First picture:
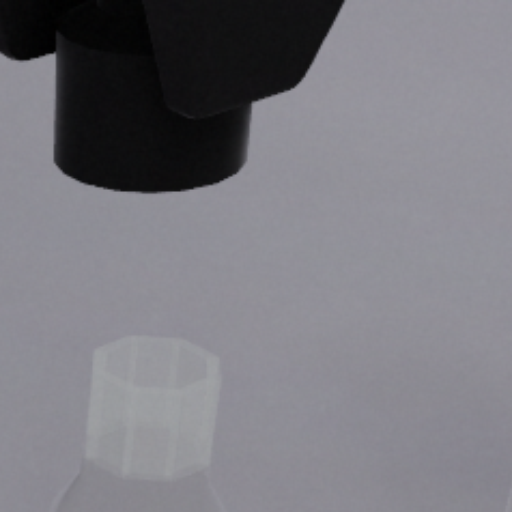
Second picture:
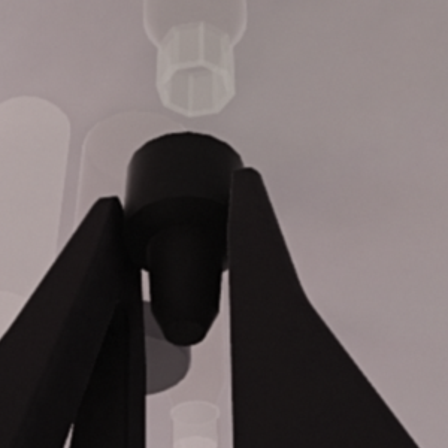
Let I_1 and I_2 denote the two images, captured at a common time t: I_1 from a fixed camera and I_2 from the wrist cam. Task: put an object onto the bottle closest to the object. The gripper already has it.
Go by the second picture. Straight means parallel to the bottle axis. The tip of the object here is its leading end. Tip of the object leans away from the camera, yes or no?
Yes
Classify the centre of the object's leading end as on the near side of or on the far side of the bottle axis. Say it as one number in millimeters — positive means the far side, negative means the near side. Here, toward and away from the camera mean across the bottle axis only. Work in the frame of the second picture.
-5
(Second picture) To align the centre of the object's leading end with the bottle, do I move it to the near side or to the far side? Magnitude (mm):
Far side, 5 mm
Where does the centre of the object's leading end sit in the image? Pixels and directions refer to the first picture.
x=148, y=156
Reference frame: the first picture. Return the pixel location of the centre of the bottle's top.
x=157, y=364
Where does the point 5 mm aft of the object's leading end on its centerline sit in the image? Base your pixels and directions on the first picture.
x=152, y=106
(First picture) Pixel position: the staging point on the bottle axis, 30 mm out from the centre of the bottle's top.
x=187, y=87
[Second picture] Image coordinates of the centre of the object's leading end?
x=186, y=174
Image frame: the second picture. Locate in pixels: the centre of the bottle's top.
x=195, y=89
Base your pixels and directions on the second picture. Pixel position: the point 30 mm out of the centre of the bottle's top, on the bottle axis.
x=197, y=222
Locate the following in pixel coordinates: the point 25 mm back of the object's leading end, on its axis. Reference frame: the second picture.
x=182, y=308
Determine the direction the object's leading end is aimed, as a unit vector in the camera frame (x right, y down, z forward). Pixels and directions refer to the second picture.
[-0.01, -0.66, 0.76]
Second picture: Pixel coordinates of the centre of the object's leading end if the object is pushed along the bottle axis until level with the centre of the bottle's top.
x=185, y=69
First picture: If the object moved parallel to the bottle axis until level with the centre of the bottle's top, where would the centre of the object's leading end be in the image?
x=127, y=379
